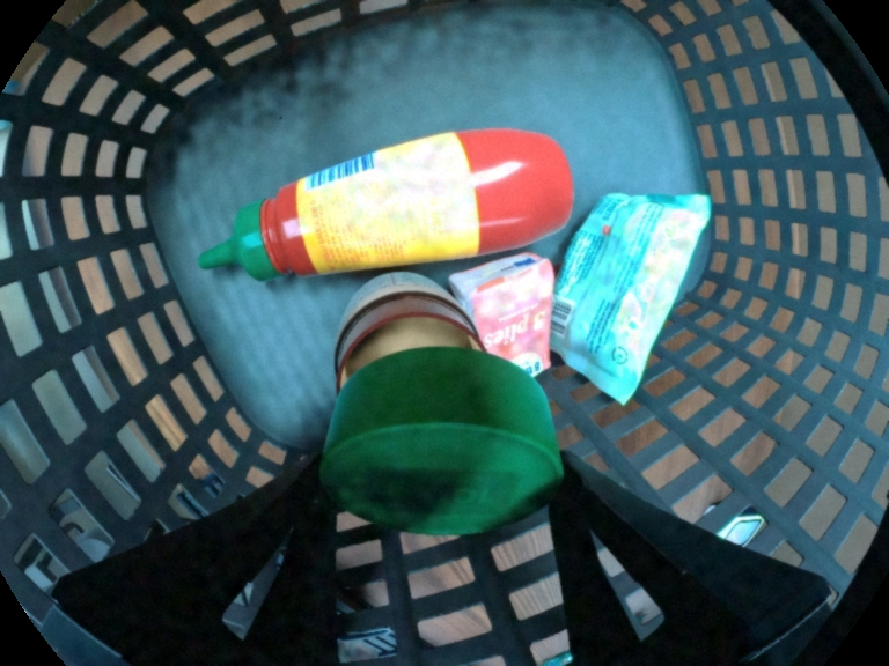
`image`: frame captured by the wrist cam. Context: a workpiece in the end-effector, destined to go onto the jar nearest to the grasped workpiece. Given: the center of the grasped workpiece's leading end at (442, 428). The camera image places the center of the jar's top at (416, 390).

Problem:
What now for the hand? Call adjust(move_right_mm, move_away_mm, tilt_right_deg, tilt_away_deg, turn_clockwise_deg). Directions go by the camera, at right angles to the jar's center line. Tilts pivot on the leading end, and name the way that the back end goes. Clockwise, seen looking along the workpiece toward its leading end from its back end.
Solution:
adjust(-4.3, -3.5, 15, -16, 0)
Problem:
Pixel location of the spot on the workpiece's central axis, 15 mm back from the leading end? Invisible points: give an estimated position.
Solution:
(441, 469)
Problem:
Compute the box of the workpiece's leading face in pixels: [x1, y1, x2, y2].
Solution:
[335, 345, 548, 479]
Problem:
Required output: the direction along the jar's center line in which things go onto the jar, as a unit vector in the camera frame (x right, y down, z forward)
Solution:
[-0.20, -0.31, 0.93]
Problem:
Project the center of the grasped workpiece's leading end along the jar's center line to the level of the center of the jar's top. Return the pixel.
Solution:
(430, 394)
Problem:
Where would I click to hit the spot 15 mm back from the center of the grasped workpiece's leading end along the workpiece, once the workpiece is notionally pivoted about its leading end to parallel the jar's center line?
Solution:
(452, 457)
